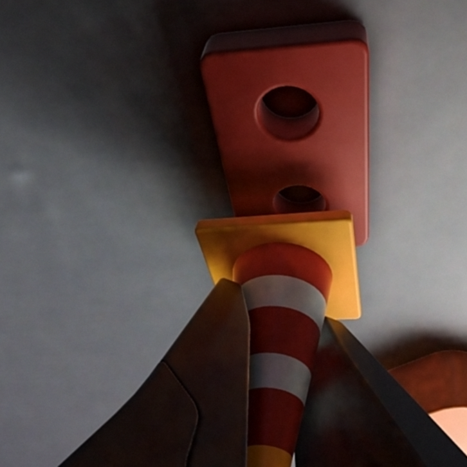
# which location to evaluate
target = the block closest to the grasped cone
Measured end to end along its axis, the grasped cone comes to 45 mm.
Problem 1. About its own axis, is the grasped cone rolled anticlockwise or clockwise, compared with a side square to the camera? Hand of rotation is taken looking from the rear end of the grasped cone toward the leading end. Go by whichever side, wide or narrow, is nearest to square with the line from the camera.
Anticlockwise

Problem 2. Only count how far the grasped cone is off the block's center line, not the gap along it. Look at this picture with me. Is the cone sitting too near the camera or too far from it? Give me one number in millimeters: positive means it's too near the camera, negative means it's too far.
-21.2 mm

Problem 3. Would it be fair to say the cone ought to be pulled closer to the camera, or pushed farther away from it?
pulled

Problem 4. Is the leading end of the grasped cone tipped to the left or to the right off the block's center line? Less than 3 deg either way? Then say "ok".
ok

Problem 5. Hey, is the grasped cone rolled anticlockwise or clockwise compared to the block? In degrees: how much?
Anticlockwise, 2 deg

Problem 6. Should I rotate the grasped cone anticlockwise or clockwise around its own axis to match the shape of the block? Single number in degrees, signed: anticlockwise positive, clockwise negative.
-2

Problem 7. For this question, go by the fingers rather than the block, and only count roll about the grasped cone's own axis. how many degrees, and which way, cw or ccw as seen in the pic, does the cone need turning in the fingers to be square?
35° cw

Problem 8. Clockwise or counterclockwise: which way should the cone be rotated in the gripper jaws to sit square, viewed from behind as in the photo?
Clockwise

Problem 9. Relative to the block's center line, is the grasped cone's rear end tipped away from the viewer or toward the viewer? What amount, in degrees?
Toward, 1 deg

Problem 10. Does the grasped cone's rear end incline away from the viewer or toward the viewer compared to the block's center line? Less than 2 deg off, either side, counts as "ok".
ok

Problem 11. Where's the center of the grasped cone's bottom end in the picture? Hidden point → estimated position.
[283, 266]

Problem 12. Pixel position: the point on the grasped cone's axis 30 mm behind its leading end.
[269, 413]

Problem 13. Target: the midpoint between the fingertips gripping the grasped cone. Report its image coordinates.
[277, 313]

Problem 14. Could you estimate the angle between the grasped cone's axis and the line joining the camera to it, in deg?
48 deg

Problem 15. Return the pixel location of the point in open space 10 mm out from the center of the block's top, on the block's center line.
[291, 202]

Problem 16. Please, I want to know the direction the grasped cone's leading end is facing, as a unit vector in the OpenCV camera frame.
[0.11, -0.68, 0.72]

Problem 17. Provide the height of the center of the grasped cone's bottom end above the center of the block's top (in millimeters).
5.2 mm

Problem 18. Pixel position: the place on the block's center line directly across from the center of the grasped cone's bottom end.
[293, 183]

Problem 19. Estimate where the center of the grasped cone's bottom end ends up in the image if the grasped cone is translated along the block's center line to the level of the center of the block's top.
[284, 247]
